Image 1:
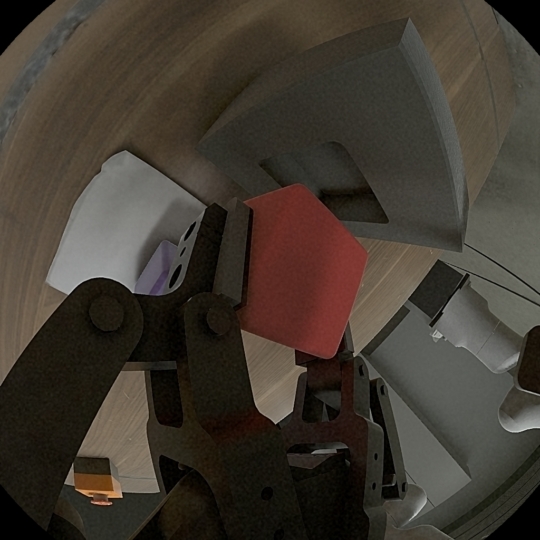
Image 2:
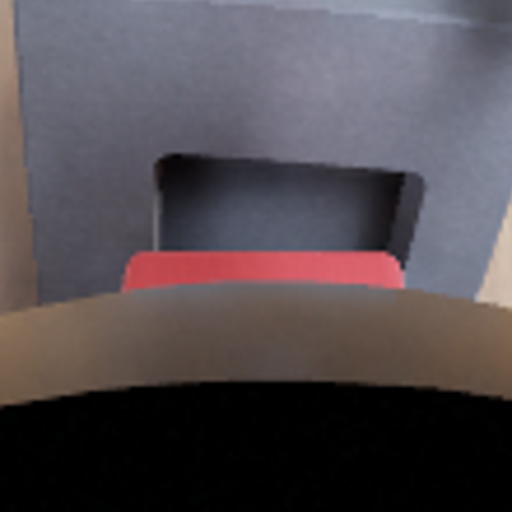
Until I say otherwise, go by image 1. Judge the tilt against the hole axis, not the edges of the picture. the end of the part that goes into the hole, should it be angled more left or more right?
right

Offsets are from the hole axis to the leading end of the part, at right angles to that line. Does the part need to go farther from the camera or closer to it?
Farther from the camera, by 1.9 mm.

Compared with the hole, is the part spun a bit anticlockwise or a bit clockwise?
anticlockwise

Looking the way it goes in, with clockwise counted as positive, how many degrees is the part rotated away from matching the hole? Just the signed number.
-5

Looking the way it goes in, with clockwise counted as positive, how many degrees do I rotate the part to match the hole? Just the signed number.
+5

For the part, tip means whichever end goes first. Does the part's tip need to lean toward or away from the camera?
It needs to lean toward the camera.

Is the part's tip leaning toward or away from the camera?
It's leaning away from the camera.

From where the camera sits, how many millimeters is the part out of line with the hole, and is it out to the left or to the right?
2.2 mm, to the left

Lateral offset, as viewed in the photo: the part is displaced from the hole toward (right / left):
Left

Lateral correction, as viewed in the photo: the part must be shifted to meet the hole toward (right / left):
Right
